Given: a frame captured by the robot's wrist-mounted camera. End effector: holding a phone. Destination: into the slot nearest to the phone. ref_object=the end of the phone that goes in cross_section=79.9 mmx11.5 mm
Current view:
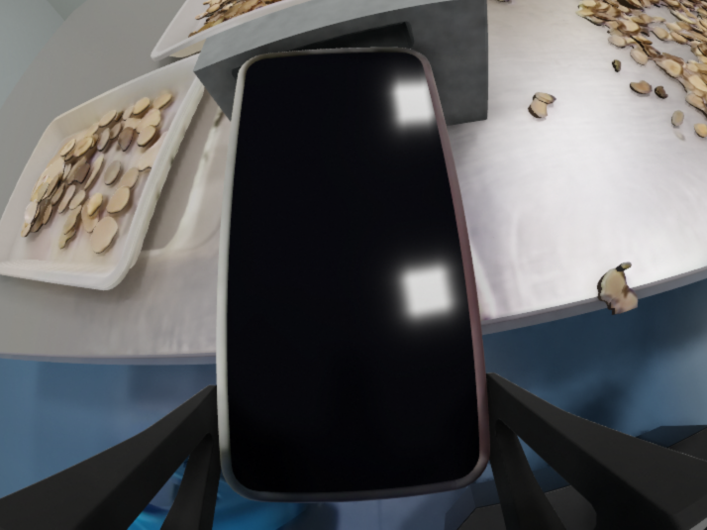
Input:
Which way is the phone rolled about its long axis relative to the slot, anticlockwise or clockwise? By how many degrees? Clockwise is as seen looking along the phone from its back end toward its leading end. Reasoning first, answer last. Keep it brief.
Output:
Across its leading end, its midline runs from (255,61) to (411,54)
Matched to the slot, that would run from (261,75) to (411,39)
So it's rolled about 15° clockwise
Final answer: 15° clockwise
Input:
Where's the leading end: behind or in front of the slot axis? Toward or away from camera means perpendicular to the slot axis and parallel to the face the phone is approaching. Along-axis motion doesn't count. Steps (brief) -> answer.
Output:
Leading end at (333,55), slot at (319,55)
Gap along the axis ≈ 3.1 mm
Pushed straight in, it lands at (333,51)
Its miss has a component of 3.3 px toward the viewer
Scale that way ≈ 1.82 px/mm
Offset = 3.3 / 1.82 = 1.8 mm
Final answer: In front
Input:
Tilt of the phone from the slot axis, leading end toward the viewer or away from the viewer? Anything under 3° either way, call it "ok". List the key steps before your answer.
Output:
If it were straight, the phone would be seen about 34° from end-on
It's seen about 42° from end-on
Its back end leans 42 - 34 = 8° away from the viewer, so its leading end points toward the viewer
Final answer: Toward
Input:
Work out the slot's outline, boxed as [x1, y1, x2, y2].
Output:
[229, 20, 415, 92]
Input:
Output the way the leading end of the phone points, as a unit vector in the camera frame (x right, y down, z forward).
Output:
[-0.05, -0.95, 0.32]
